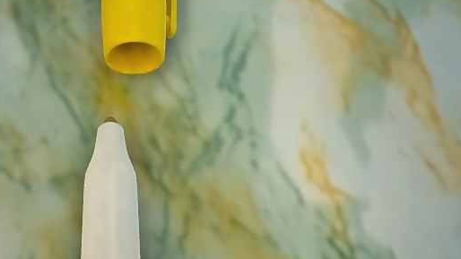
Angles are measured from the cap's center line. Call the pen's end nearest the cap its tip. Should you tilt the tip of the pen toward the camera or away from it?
toward

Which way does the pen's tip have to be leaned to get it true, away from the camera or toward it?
Toward

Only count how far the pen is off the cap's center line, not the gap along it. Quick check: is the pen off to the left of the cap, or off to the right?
It's off to the left.

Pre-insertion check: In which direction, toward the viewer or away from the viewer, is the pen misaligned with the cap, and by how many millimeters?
Toward the viewer, 3.7 mm
